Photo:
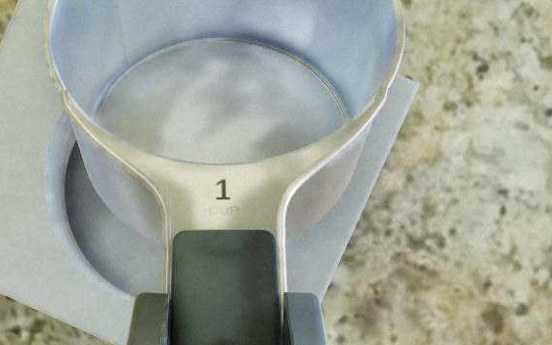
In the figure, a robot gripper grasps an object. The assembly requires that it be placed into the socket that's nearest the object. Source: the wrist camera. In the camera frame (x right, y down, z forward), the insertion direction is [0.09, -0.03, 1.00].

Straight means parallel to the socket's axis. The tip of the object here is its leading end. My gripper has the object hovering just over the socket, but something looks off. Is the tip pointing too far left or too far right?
Too far left.
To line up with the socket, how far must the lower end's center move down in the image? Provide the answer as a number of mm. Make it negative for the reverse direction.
8
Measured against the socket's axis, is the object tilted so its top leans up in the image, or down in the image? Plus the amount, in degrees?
up, 27°
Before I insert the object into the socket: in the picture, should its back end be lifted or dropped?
Dropped
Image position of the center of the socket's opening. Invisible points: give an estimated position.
(171, 178)
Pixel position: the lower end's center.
(219, 139)
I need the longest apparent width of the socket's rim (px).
262 px
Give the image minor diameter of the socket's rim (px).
257 px
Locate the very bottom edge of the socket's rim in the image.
(171, 308)
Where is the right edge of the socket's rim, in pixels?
(303, 176)
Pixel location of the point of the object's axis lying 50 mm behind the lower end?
(222, 7)
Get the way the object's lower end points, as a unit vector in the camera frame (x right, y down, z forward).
[0.05, 0.43, 0.90]
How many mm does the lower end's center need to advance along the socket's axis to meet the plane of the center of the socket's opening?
Can't tell exactly from nearly end-on: about 9 to 36 mm. A look from the side would help.
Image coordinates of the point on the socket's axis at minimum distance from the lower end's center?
(165, 167)
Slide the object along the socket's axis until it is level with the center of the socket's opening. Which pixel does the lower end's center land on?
(220, 151)
